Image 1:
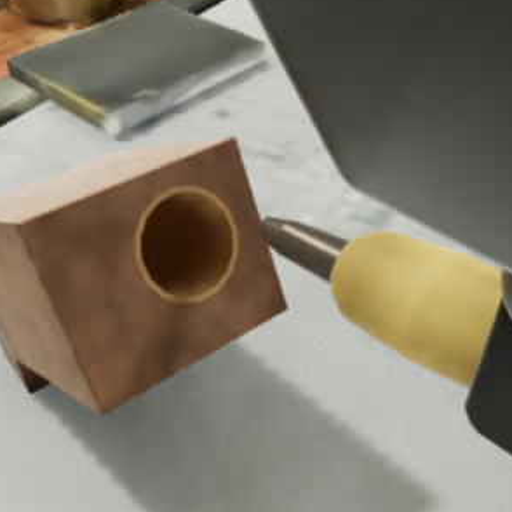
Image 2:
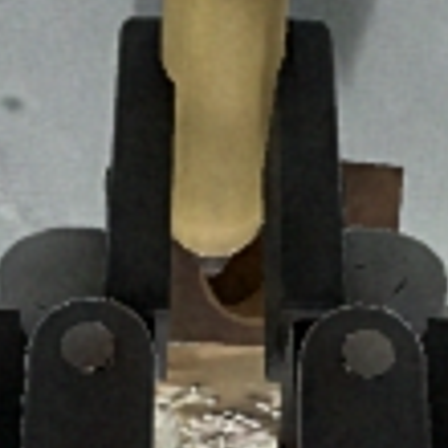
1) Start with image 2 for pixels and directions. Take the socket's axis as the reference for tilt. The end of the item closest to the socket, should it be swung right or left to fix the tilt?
It should be swung left.
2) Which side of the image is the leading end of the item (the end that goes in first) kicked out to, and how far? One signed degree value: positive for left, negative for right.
-5.7°
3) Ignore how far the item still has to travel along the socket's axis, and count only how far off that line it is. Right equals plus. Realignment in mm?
9 mm
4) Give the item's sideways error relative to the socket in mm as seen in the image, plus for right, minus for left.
-9 mm
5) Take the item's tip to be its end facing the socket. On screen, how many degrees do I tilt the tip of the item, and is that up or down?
23.2°, up
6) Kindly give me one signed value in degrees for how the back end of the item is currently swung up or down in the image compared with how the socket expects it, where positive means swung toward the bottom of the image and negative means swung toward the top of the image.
-23.2°
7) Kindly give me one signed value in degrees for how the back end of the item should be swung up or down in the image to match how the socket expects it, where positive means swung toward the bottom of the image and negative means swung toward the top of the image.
+23.2°
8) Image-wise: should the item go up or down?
Down
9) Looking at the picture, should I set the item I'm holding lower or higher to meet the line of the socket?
lower
